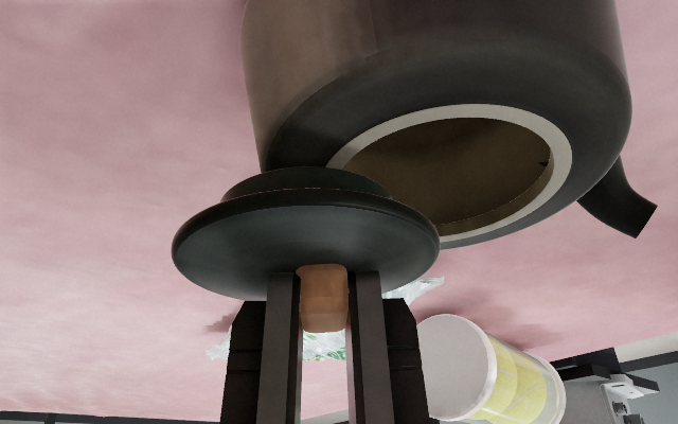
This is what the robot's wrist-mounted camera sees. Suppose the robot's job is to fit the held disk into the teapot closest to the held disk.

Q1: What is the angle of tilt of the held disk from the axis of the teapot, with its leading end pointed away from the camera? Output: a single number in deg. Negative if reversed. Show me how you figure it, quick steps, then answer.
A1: Leading end at [307, 213]
20 mm back along its center line: [308, 293]
If it were straight, that would be at [308, 292]
The difference has a component of 1.3 px away from the camera
At about 1.75 px/mm, that's 1.3 / 1.75 = 0.7 mm
Its tail end leans asin(0.7 / 20) = 2° that way, so its leading end points towards the camera
Final answer: -2
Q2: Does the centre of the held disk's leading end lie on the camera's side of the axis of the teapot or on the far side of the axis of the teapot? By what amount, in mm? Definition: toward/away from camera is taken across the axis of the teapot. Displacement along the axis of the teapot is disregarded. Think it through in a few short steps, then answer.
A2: Leading end at [307, 213], teapot at [440, 189]
Gap along the axis ≈ 2.3 mm
Pushed straight in, it lands at [307, 205]
Its miss has a component of 4.0 px away from the camera
Scale that way ≈ 2.17 px/mm
Offset = 4.0 / 2.17 = 1.8 mm
Final answer: far side, 1.8 mm
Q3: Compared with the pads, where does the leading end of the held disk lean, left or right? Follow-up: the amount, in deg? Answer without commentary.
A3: left, 1°
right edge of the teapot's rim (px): [551, 179]
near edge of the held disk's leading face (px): [290, 166]
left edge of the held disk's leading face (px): [222, 221]
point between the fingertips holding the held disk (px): [323, 319]
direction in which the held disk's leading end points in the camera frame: [-0.05, -0.88, 0.47]
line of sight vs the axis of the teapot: 59°
